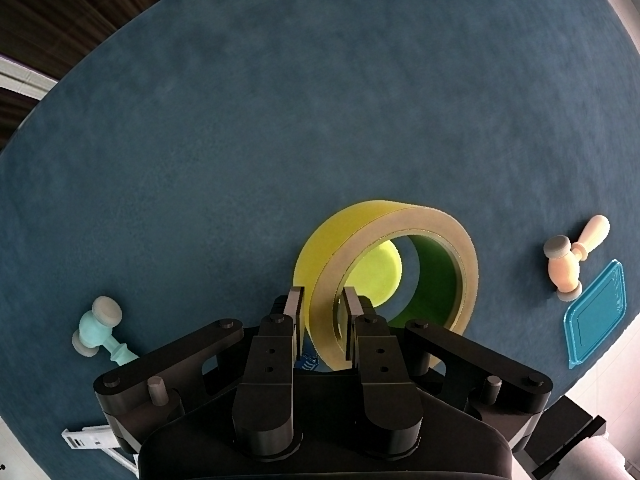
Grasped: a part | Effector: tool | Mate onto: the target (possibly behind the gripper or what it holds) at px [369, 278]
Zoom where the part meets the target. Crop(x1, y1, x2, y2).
crop(290, 100, 560, 370)
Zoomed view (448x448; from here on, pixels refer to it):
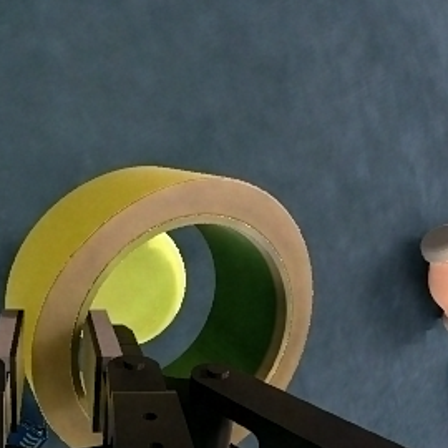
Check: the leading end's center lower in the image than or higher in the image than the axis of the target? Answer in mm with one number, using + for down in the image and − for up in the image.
-3.2
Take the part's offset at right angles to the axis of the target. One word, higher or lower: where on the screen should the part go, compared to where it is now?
lower
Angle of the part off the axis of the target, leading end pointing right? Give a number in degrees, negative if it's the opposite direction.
-11.0
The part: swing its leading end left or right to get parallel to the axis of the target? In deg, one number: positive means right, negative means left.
11.0
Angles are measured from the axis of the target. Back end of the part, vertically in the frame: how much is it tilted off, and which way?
4.5°, down
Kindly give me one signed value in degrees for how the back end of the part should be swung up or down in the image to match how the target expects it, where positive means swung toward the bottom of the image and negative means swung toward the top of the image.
-4.5°
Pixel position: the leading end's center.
x=134, y=294
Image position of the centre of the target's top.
x=131, y=295
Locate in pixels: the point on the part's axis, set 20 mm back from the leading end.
x=155, y=310
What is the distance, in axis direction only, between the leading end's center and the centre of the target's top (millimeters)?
11.4
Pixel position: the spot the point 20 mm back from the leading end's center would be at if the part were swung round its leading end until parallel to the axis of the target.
x=145, y=307
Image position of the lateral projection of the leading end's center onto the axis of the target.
x=136, y=302
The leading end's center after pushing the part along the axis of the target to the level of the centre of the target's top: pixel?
x=129, y=288
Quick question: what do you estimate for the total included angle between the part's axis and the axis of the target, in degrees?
11.9
